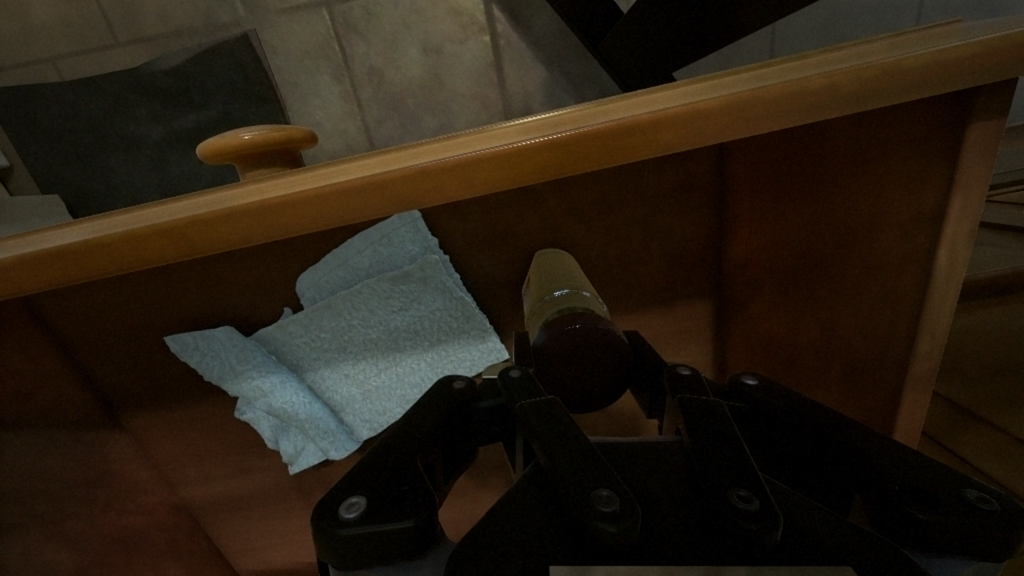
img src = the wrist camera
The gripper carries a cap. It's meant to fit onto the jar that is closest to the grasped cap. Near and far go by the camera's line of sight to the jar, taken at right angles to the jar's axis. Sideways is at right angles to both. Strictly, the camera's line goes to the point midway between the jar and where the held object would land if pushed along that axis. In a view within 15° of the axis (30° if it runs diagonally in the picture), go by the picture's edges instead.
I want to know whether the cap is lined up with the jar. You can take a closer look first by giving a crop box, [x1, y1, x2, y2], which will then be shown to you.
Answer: [490, 230, 660, 400]
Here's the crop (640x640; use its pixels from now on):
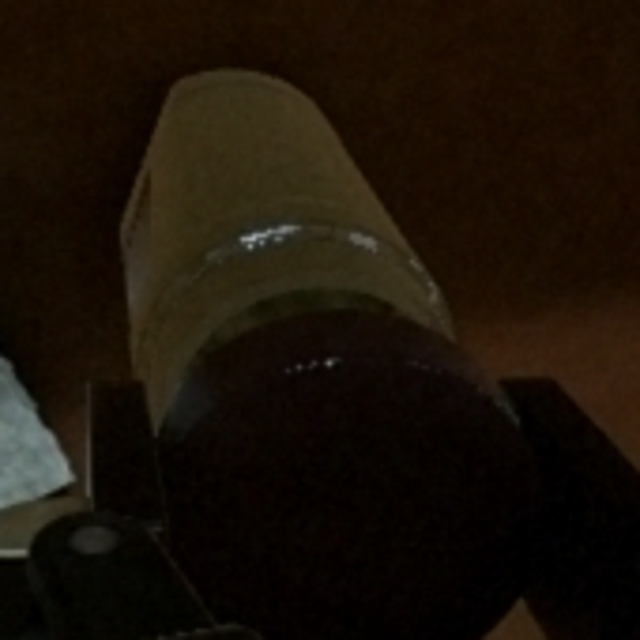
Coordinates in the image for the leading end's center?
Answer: [328, 476]
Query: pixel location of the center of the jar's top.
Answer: [313, 416]
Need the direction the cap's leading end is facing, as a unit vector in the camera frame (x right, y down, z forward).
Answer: [-0.01, -0.37, 0.93]
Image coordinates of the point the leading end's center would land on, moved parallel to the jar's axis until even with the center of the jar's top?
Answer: [318, 446]
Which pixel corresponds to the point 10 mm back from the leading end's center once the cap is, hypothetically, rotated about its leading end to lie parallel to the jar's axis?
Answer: [345, 524]
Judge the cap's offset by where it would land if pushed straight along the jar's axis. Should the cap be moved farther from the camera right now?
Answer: No
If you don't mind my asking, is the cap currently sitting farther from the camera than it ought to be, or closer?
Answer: farther
